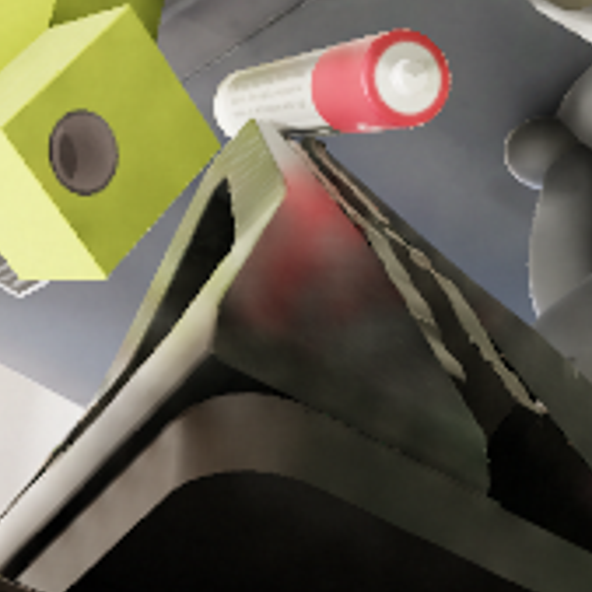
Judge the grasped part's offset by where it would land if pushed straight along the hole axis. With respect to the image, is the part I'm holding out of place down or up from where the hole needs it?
up
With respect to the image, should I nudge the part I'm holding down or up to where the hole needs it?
down
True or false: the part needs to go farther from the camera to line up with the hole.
False
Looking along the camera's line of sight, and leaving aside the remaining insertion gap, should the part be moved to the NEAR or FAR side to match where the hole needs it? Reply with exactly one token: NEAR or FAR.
NEAR
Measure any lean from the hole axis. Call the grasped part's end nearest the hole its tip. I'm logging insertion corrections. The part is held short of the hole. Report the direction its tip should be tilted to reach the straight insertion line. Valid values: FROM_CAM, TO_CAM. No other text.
TO_CAM
